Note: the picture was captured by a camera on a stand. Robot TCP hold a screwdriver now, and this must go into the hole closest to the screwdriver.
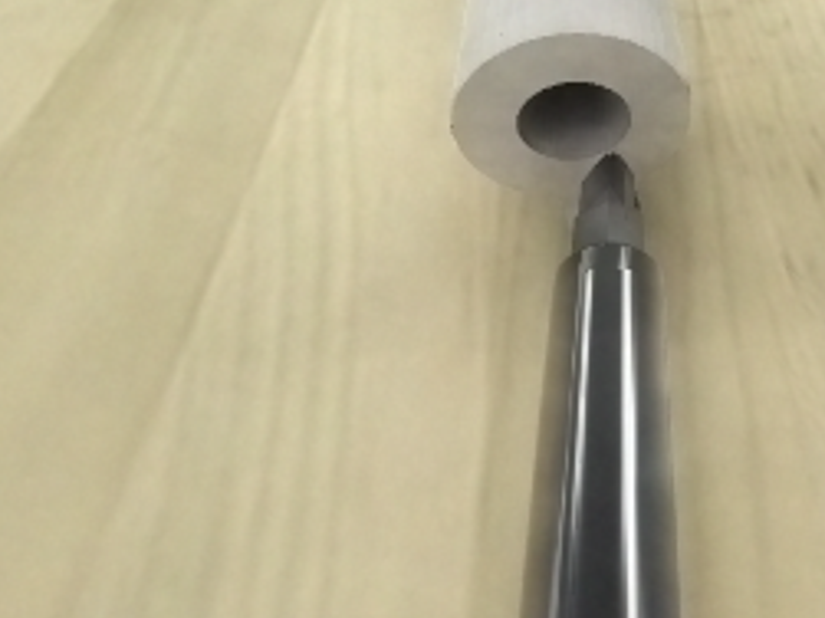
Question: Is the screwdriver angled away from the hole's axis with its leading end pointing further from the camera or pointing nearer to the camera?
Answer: further

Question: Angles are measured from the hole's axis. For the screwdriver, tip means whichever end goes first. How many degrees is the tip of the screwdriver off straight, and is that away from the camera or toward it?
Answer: 6.2°, away from the camera

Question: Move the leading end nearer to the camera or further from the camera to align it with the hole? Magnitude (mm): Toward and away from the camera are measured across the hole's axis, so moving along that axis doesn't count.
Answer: 2.0 mm nearer

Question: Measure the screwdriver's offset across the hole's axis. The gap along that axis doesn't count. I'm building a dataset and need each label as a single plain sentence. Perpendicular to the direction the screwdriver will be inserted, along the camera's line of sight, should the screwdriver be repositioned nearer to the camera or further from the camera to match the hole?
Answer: It should be repositioned nearer to the camera.

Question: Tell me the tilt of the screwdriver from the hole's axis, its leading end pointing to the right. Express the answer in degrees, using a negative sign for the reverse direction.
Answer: 4.3

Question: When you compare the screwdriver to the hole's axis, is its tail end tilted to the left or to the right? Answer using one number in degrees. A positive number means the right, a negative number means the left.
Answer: -4.3
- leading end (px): (611, 160)
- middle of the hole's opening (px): (574, 122)
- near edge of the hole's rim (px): (571, 81)
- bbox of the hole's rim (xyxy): [516, 81, 631, 160]
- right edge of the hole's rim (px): (631, 118)
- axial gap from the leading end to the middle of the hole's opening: 4.0 mm
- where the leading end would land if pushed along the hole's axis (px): (609, 132)
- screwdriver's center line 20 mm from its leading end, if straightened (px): (625, 342)
